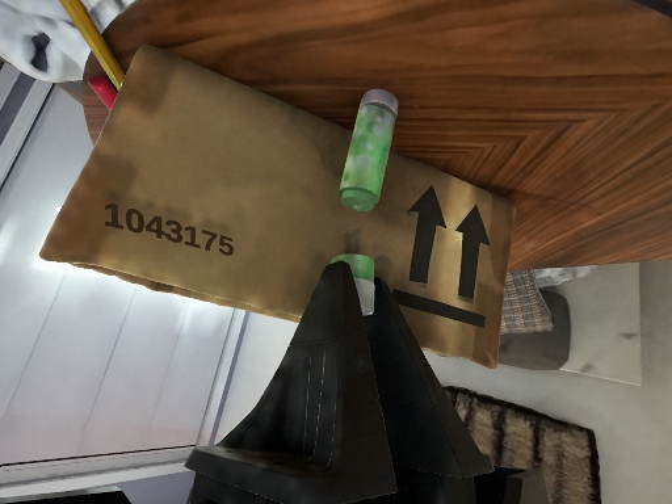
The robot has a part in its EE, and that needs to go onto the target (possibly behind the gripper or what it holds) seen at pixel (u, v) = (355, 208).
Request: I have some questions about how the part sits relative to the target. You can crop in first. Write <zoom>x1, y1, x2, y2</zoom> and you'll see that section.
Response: <zoom>290, 180, 430, 320</zoom>
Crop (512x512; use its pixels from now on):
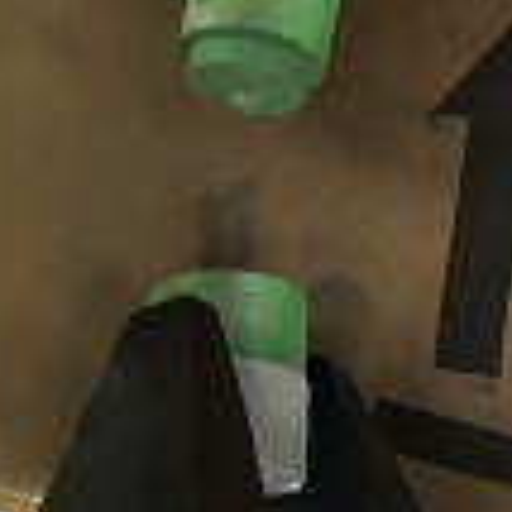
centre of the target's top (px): (240, 106)
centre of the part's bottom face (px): (228, 300)
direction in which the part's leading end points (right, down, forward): [0.07, -0.92, 0.39]
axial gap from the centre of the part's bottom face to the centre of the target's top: 23.8 mm
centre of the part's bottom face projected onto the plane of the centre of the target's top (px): (267, 116)
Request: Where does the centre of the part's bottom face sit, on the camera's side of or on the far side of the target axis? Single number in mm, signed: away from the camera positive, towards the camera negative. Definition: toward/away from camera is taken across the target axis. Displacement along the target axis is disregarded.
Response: 1.5
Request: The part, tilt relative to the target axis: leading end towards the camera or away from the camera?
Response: away
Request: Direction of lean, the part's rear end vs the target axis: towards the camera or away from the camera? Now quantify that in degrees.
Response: 8° towards
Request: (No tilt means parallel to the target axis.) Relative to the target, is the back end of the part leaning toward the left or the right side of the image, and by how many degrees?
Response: Toward the right side, 8 degrees
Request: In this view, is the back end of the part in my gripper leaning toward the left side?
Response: No
